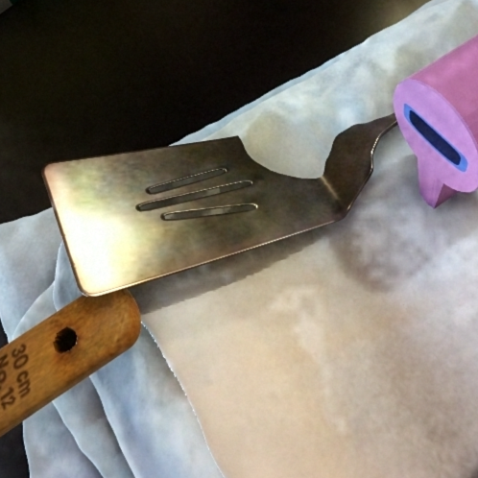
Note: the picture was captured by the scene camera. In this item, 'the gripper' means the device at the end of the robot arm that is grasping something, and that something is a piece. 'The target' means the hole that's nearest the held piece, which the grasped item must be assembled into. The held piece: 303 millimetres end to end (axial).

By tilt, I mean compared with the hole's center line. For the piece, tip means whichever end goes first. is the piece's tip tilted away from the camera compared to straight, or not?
no

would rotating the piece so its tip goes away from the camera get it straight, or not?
yes

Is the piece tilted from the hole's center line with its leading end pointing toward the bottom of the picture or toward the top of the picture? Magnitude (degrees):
up, 1 deg

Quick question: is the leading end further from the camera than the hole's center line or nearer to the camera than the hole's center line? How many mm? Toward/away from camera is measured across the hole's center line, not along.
further, 7.9 mm

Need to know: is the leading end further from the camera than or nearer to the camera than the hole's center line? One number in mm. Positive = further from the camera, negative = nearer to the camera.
7.9

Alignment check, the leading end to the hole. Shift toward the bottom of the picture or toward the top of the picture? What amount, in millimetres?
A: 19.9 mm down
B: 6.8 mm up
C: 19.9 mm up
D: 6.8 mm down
D

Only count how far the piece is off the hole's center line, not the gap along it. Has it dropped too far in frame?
No
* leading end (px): [132, 303]
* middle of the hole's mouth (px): [433, 138]
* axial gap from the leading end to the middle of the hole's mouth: 102.6 mm
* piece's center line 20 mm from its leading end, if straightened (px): [71, 342]
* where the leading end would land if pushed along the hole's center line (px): [412, 125]
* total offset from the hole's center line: 10.4 mm
